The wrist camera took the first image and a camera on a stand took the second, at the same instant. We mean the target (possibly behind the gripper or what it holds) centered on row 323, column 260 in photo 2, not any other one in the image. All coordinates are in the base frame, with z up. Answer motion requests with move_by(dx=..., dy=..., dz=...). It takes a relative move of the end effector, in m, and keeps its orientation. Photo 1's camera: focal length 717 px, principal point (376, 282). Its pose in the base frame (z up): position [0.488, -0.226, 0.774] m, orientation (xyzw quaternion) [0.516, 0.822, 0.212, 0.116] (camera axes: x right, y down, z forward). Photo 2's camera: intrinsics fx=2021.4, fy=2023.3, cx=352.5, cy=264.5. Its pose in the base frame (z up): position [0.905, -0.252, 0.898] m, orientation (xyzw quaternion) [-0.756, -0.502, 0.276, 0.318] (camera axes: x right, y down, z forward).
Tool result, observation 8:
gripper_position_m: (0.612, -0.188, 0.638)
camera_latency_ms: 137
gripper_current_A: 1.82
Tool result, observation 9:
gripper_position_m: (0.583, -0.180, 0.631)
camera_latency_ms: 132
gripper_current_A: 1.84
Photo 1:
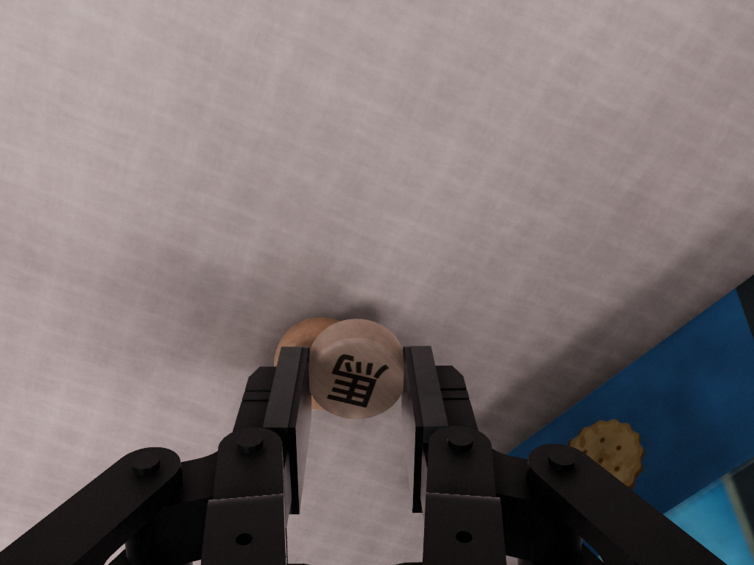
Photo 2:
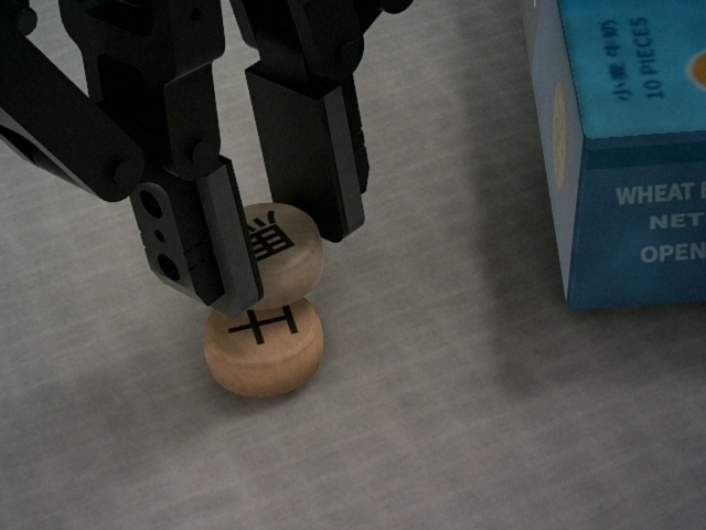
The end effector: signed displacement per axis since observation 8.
(-0.029, 0.008, -0.007)

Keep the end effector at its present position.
move_by(dx=0.000, dy=0.000, dz=0.000)
